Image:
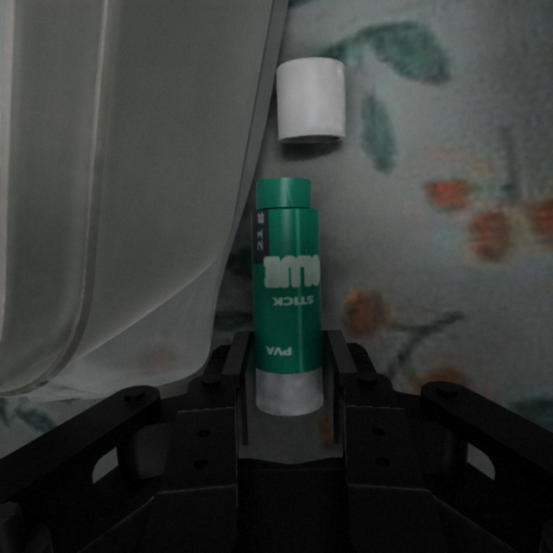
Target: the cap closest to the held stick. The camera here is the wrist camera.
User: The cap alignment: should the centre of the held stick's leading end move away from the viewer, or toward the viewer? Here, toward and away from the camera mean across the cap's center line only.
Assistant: away

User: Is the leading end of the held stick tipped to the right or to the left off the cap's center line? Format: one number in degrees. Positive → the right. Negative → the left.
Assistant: 0.0

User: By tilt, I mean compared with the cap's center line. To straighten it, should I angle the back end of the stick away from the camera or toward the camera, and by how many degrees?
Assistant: Away from the camera, 6.7 degrees

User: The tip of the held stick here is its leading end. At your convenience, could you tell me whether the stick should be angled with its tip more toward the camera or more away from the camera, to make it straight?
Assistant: Toward

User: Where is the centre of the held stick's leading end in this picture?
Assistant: (283, 181)

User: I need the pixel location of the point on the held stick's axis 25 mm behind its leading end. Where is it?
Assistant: (285, 253)

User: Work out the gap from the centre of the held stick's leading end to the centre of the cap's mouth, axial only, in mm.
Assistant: 15

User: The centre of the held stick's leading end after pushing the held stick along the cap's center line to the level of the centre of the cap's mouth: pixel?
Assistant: (282, 137)
